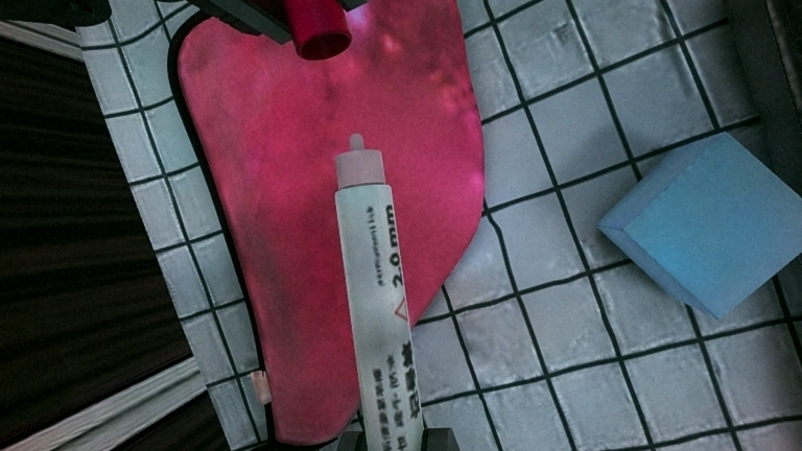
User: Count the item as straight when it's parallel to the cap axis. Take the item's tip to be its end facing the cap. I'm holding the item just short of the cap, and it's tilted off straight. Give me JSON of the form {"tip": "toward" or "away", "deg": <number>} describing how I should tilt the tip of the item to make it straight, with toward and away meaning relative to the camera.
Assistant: {"tip": "toward", "deg": 2}
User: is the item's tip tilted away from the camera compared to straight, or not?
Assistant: yes
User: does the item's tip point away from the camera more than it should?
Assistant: yes
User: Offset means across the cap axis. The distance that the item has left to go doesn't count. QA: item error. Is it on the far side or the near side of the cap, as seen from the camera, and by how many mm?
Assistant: Near side, 4.5 mm
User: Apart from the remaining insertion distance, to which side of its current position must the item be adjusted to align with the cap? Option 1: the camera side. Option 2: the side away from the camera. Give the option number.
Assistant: 2
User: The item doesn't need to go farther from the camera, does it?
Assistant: Yes, it does.
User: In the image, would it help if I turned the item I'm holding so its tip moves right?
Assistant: No
